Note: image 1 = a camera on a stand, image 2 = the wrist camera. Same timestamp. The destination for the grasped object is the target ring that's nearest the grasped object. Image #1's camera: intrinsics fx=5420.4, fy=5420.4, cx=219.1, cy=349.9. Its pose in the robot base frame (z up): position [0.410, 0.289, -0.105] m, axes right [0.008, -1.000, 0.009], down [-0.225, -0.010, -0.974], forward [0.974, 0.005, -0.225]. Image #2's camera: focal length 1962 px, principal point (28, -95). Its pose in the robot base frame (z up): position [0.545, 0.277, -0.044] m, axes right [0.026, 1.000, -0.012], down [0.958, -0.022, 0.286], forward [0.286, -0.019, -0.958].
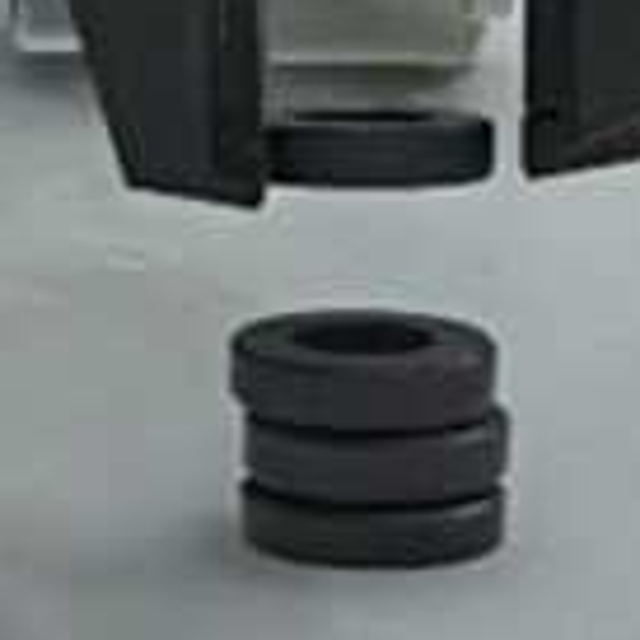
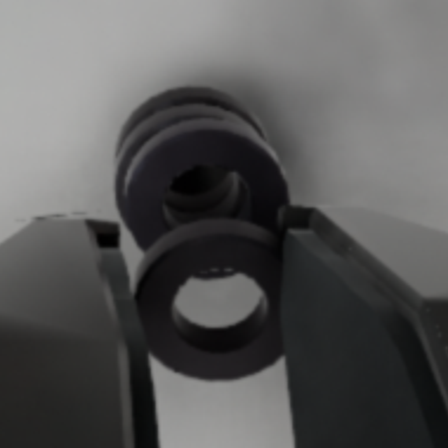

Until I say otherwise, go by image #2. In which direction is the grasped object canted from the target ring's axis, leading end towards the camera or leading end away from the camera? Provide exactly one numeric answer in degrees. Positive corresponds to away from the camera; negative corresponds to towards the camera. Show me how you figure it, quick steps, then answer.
Leading end at (216, 289)
10 mm back along its center line: (233, 399)
If it were straight, that would be at (232, 383)
The difference has a component of 16.2 px away from the camera
At about 17.57 px/mm, that's 16.2 / 17.57 = 0.9 mm
Its tail end leans asin(0.9 / 10) = 5° that way, so its leading end points towards the camera
Answer: -5
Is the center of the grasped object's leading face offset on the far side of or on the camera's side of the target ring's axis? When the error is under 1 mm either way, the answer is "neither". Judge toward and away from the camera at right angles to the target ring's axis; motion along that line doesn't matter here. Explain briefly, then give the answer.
Image #2: leading end at (216, 289), target ring at (207, 207)
Image #1: leading end at (360, 177), target ring at (363, 336)
Let g be the gap along the axis, d the offset away from image #2's camera, and s the offset to the right in image #2
s ≈ -0.3 mm
In image #2 it looks 4.5 mm out along the axis: 0.43 g + 0.9 d = 4.5
In image #1 it looks 5.6 mm out along the axis: 0.97 g + 0.22 d - 0.04 s = 5.6
Solving: g = 5.2 mm, d = 2.5 mm
Answer: Far side
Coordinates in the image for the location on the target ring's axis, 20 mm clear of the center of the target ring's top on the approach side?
(239, 389)
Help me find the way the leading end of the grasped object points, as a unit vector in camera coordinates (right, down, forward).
[0.01, -0.37, 0.93]
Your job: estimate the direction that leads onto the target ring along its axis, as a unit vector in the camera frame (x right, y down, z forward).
[0.01, -0.29, 0.96]
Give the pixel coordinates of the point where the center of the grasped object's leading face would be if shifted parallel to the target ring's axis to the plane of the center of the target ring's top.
(209, 247)
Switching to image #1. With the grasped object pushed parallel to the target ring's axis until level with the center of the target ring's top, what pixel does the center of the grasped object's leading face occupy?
(358, 321)
